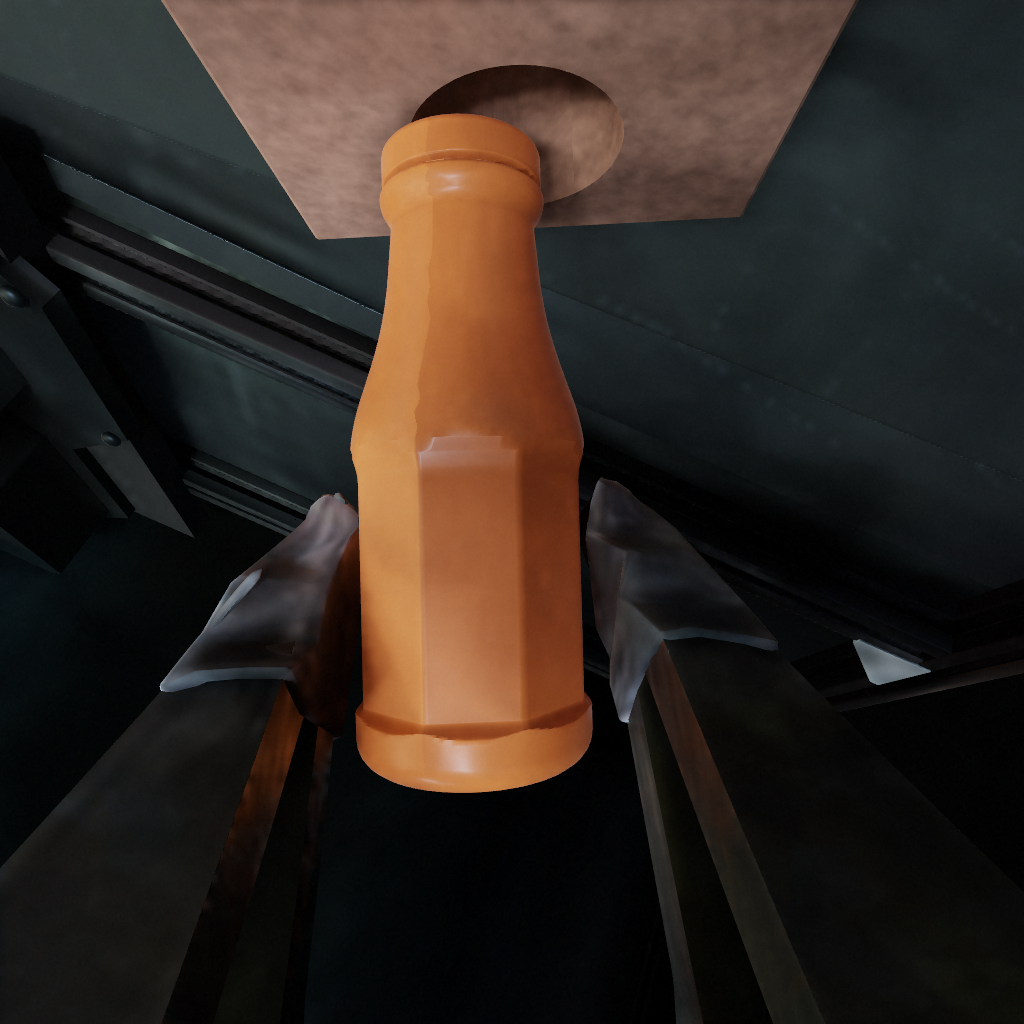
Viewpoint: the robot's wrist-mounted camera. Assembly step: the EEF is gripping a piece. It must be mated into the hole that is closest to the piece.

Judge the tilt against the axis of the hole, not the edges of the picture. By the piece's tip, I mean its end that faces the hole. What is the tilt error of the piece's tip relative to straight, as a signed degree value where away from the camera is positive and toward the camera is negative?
-6°
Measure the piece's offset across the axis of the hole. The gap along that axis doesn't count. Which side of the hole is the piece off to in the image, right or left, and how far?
Left, 7.2 mm
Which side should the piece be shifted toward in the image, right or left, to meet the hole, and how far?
Right, 7.2 mm
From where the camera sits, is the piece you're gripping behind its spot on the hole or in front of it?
In front
